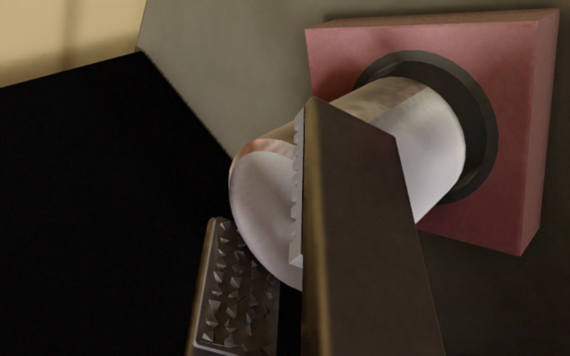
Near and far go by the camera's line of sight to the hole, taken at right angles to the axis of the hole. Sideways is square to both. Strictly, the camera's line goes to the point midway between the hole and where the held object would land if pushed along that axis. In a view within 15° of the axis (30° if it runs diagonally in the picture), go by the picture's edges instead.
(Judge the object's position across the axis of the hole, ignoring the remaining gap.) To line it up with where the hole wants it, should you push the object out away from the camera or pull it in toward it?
Pull in

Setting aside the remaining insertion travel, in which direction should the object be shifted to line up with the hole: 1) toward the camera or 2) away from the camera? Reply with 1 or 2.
1
